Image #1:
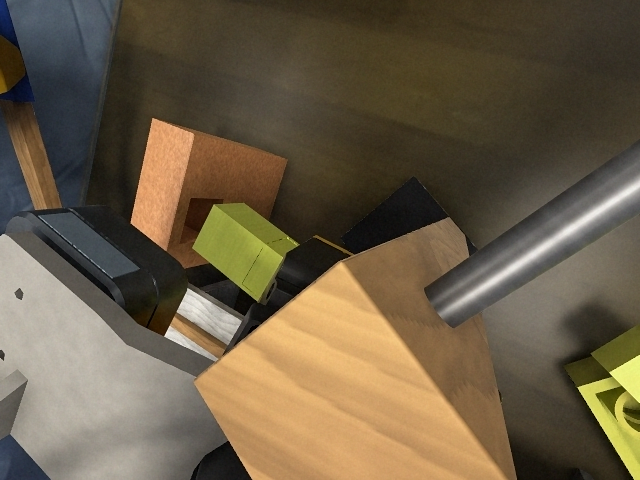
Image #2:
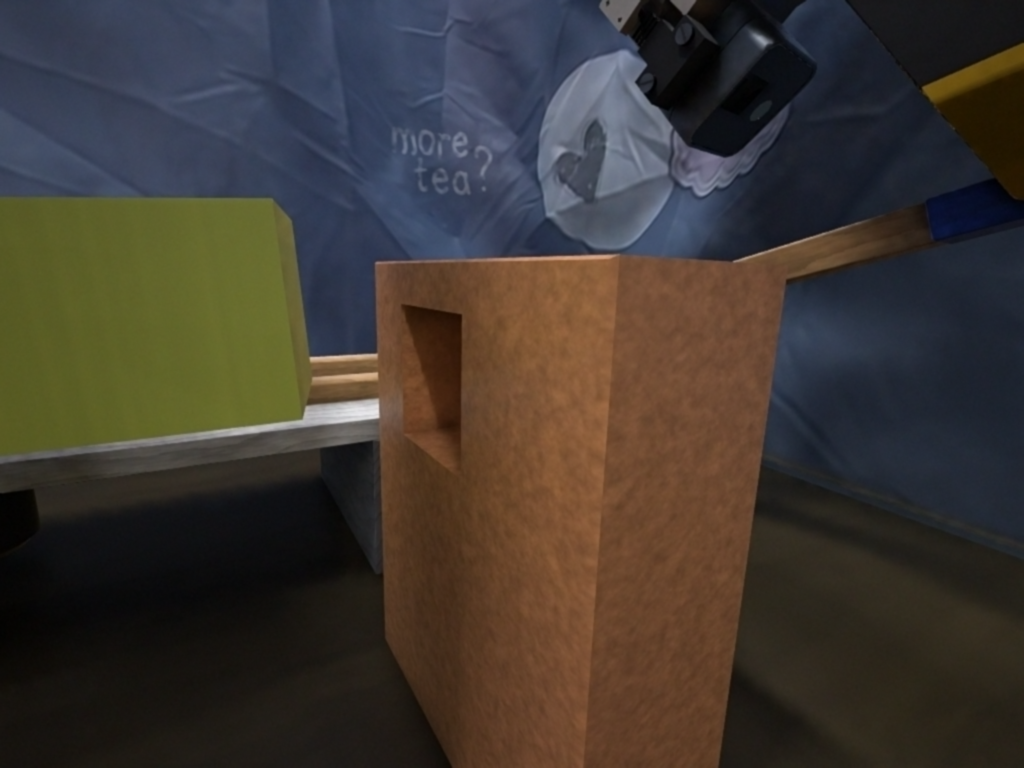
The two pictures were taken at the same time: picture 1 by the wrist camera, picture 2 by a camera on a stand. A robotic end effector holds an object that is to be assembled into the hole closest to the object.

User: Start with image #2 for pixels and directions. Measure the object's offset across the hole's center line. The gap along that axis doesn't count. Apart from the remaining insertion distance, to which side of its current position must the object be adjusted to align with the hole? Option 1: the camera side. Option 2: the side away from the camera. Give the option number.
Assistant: 2
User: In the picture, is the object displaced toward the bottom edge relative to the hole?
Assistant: No
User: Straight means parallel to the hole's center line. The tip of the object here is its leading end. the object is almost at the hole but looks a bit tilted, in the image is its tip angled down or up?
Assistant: its tip is angled up.
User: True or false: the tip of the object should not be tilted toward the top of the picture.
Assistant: True
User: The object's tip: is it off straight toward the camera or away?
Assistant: Toward, by 13.6°.
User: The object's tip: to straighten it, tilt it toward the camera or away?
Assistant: Away, by 13.6°.
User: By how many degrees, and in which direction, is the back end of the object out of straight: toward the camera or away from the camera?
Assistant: 13.6°, away from the camera
